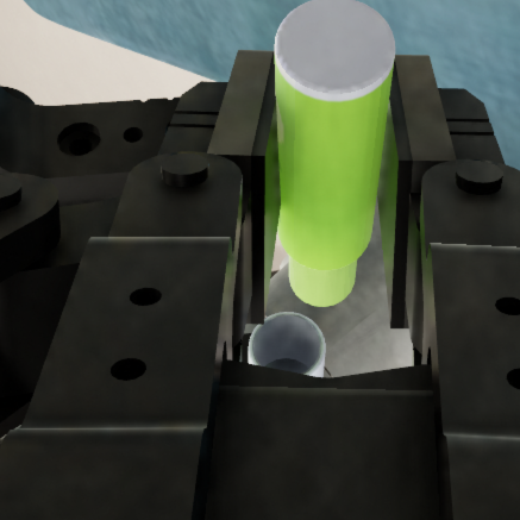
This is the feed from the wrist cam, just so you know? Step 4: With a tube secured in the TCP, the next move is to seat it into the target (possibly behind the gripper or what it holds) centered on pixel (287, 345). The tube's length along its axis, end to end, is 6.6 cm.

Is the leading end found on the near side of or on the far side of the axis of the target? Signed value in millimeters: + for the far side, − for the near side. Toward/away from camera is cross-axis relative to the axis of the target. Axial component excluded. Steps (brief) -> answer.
Leading end at (322, 275), target at (287, 345)
Gap along the axis ≈ 31.6 mm
Pushed straight in, it lands at (315, 364)
Its miss has a component of 17.9 px to the near side
Scale that way ≈ 4.96 px/mm
Offset = 17.9 / 4.96 = 3.6 mm
Final answer: -3.6
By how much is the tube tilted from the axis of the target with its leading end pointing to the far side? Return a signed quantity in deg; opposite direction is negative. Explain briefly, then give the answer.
Leading end at (322, 275)
50 mm back along its center line: (331, 113)
If it were straight, that would be at (337, 78)
The difference has a component of 33.4 px to the near side
At about 5.71 px/mm, that's 33.4 / 5.71 = 5.8 mm
Its back end leans asin(5.8 / 50) = 7° that way, so its leading end points to the far side
Final answer: 7
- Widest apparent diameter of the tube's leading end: 66 px
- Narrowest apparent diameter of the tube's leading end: 62 px
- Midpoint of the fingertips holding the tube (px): (332, 135)
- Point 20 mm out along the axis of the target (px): (289, 290)
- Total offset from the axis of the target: 6.6 mm
